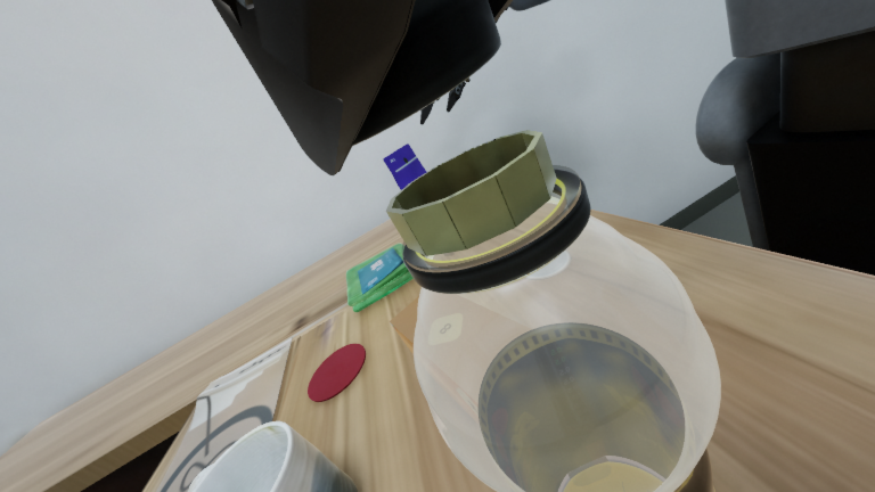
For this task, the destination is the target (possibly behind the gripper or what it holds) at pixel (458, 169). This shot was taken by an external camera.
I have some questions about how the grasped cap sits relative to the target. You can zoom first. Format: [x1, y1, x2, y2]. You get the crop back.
[280, 0, 680, 400]
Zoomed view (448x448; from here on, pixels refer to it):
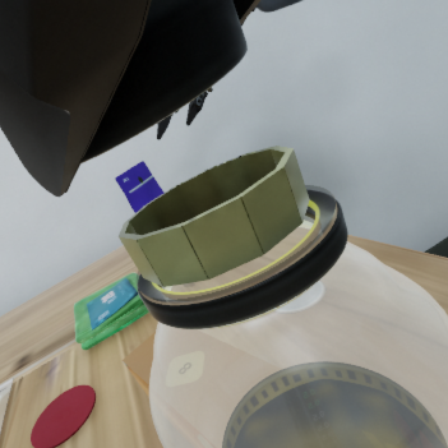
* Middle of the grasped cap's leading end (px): (140, 109)
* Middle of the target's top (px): (199, 189)
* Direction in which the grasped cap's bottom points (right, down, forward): [0.45, 0.70, 0.55]
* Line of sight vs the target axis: 78 deg
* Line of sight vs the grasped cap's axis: 83 deg
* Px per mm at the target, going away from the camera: 1.1
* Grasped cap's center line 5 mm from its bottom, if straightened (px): (127, 81)
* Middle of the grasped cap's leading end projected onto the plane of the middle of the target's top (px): (181, 193)
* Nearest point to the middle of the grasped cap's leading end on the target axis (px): (157, 98)

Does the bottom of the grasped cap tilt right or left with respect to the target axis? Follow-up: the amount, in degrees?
Right, 1 deg

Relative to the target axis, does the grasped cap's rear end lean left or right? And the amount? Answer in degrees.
Left, 1 deg

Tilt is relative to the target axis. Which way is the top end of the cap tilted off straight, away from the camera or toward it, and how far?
Toward the camera, 11 degrees

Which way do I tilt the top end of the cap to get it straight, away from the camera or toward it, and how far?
Away from the camera, 11 degrees

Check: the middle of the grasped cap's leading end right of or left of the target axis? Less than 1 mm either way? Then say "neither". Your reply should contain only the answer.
Left

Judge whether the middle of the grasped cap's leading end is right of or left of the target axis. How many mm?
Left, 3.5 mm

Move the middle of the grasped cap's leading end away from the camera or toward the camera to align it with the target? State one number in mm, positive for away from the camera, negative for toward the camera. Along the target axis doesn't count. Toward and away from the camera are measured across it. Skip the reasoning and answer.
-4.6

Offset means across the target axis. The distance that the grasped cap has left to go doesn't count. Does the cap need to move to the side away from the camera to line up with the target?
No
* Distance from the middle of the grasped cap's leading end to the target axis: 5.7 mm
